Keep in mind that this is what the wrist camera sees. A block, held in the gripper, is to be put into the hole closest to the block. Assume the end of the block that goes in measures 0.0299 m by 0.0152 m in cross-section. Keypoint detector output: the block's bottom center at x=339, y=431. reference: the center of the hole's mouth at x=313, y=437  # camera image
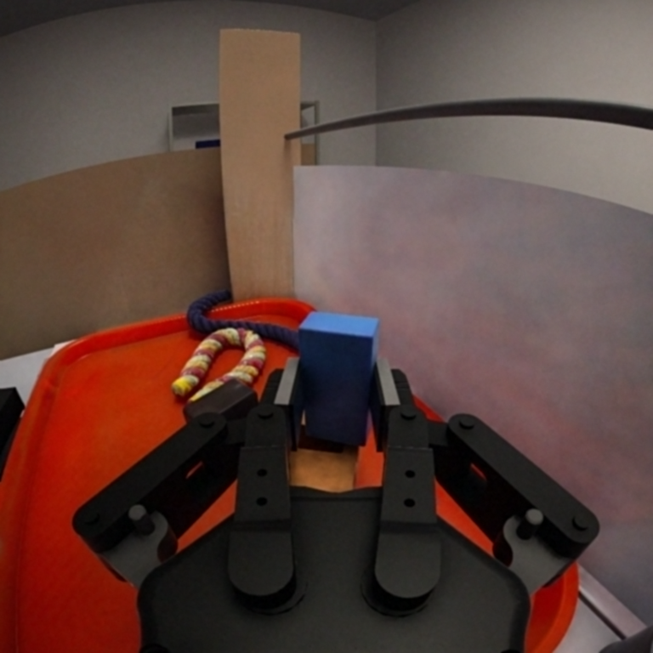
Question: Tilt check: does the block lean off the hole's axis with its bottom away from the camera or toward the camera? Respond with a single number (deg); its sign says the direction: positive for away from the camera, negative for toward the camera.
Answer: 1
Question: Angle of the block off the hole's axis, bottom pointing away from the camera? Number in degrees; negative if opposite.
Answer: 1
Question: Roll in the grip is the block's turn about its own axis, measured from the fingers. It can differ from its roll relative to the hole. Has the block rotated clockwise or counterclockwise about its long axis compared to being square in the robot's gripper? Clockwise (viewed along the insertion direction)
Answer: clockwise
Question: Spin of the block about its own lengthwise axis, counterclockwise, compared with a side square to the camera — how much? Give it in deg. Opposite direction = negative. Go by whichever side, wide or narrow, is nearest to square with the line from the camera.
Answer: -16
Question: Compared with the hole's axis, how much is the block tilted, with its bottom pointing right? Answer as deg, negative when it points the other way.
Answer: 1
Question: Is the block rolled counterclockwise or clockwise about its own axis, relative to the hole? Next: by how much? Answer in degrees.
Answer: clockwise, 8°
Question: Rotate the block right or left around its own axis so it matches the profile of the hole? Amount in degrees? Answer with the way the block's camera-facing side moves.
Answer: right, 8°
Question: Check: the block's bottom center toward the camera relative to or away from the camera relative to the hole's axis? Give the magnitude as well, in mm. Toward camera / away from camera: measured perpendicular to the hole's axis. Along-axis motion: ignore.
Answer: toward, 0.6 mm
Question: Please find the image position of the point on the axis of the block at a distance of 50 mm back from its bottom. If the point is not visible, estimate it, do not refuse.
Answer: x=338, y=344
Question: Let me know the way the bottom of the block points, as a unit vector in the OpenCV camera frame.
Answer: [0.03, 0.88, 0.47]
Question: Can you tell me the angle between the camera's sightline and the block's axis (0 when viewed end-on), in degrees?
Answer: 44°
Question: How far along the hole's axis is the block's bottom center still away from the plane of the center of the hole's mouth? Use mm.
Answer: 4.9 mm
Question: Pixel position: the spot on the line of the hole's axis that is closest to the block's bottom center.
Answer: x=313, y=430
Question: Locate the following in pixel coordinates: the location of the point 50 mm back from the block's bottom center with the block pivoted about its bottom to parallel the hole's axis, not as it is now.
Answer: x=341, y=343
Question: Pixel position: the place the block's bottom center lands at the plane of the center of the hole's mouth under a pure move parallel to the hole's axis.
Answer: x=339, y=438
